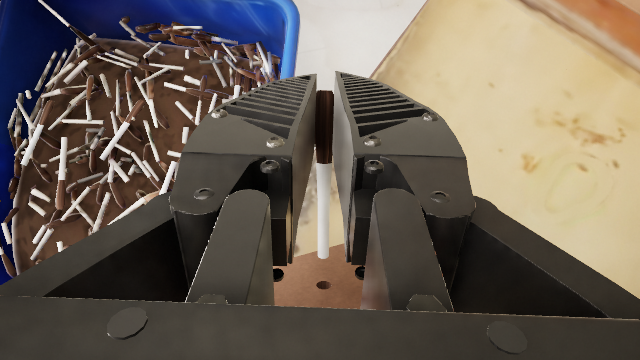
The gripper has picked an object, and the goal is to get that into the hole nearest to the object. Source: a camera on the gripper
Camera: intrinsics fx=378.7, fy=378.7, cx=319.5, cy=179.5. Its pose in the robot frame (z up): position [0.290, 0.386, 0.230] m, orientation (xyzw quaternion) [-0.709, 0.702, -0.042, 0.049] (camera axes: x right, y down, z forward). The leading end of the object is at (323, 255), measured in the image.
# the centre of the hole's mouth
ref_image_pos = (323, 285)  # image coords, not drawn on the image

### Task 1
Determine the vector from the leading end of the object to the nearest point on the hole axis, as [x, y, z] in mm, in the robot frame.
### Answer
[-1.1, -0.4, 2.1]

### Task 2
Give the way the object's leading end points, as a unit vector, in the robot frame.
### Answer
[-0.87, 0.00, -0.49]

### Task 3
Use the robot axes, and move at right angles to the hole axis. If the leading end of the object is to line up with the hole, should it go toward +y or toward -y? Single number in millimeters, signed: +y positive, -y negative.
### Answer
-0.4

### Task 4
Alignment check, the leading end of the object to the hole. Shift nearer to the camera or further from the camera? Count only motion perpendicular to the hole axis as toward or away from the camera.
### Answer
Nearer

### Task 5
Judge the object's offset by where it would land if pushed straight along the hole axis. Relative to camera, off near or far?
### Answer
Far

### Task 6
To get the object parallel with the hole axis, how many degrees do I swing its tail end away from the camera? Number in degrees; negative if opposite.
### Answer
2

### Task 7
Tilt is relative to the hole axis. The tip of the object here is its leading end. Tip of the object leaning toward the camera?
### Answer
No

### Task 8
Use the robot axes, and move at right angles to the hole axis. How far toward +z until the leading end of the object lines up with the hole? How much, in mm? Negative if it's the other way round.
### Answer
2.1

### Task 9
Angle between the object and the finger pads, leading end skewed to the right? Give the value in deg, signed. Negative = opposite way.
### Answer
0
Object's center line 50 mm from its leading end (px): (324, 135)
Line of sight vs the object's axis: 57 degrees
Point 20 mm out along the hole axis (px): (324, 241)
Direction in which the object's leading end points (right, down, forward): [0.00, 0.93, 0.37]
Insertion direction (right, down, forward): [0.00, 0.94, 0.33]
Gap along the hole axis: 12.3 mm
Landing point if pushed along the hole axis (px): (323, 281)
